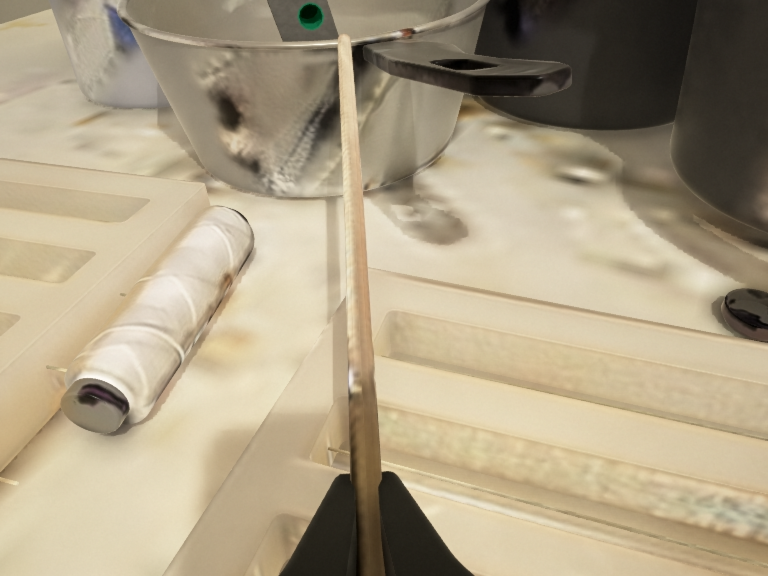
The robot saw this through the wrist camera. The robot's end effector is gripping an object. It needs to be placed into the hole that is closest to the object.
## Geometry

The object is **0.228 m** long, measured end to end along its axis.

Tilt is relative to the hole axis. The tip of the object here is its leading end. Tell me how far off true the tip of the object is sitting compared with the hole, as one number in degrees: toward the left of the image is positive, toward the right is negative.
-8°
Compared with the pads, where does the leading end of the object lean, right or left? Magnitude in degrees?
0°
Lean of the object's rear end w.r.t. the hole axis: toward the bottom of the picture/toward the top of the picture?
Down
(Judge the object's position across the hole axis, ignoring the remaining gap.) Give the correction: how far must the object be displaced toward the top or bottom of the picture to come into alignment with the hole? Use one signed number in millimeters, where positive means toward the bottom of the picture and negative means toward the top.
+5 mm
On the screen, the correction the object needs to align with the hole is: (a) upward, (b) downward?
(b) downward
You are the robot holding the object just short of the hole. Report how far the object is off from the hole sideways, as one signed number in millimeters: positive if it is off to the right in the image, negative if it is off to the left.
+7 mm
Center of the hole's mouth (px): (310, 16)
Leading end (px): (344, 39)
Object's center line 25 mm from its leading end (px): (345, 64)
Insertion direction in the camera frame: [-0.20, -0.58, 0.79]
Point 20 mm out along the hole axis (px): (315, 27)
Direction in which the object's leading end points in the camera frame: [-0.06, -0.65, 0.75]
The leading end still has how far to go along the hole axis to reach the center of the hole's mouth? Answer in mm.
Can't tell exactly from nearly end-on: roughly 34 to 68 mm. A side view would help.
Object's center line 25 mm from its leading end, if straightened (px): (354, 59)
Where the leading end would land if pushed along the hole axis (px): (325, 4)
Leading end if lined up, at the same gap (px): (326, 53)
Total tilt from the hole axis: 9°
